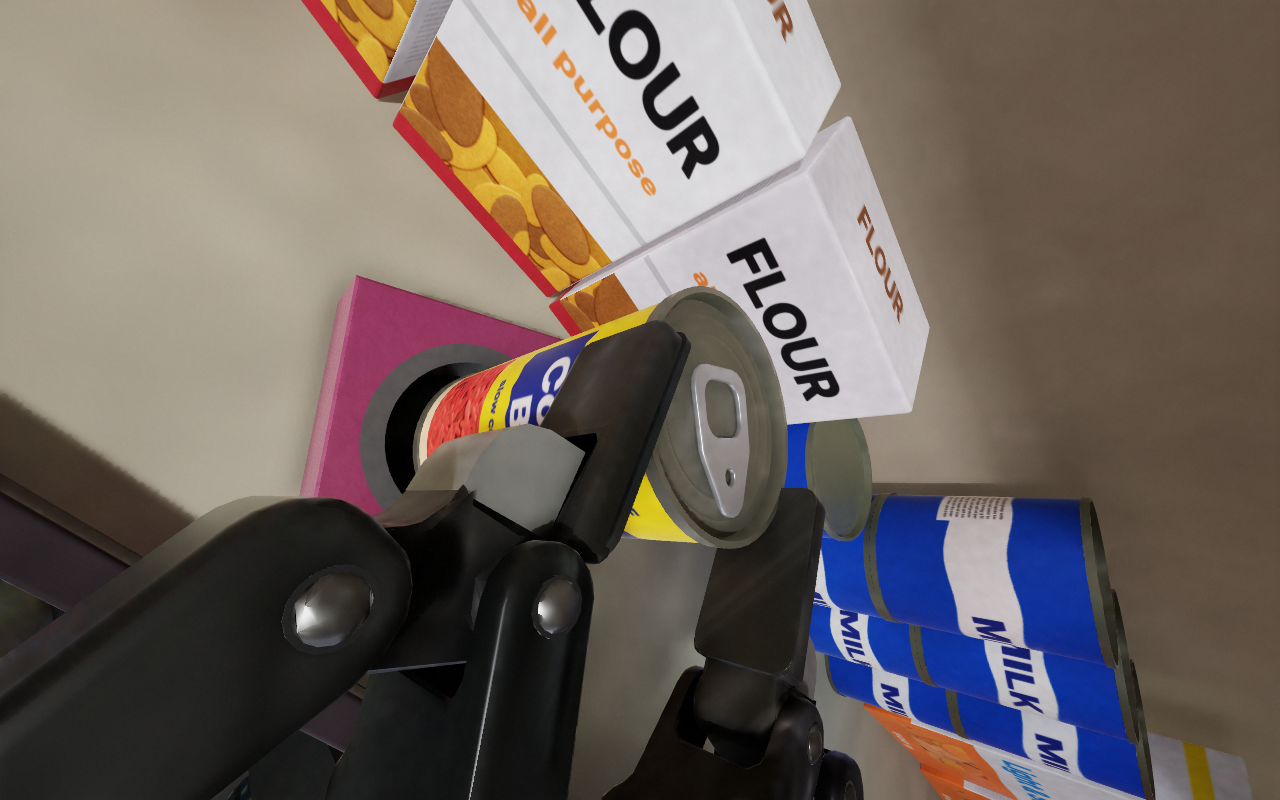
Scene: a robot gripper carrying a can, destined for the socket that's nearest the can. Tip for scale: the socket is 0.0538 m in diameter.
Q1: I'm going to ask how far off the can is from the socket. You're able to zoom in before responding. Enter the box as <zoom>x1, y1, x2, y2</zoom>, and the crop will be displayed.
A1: <zoom>170, 170, 710, 710</zoom>
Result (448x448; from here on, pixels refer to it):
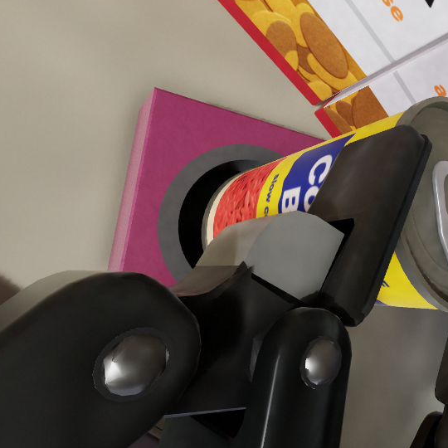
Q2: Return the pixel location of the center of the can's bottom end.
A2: (269, 232)
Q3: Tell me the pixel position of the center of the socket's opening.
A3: (252, 225)
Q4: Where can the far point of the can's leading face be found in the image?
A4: (320, 225)
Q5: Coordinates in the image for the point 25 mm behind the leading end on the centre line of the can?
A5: (305, 226)
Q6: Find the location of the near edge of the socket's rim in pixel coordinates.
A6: (178, 233)
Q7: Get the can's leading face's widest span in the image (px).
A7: 131
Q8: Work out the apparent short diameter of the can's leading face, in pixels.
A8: 119
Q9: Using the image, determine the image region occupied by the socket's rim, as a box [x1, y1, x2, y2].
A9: [178, 159, 310, 293]
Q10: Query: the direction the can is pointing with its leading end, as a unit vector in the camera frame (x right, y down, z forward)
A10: [-0.74, 0.15, 0.66]
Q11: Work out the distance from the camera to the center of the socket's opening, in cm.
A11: 16.3 cm
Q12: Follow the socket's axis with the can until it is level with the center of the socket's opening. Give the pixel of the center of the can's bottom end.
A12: (265, 232)
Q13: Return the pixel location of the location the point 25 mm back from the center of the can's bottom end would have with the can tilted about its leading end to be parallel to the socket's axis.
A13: (300, 228)
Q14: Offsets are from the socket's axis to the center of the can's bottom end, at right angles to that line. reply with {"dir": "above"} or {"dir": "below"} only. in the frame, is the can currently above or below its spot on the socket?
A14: {"dir": "below"}
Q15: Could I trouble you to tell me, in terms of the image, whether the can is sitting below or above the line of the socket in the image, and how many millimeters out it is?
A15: Below, 3.7 mm
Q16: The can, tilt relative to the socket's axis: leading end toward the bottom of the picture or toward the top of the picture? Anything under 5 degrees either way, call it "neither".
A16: neither
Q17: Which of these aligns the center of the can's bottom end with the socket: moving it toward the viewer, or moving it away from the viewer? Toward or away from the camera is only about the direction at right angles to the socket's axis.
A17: Toward
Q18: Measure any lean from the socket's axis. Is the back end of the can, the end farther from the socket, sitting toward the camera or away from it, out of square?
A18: Away from it
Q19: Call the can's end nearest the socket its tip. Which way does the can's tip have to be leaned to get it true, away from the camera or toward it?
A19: Away
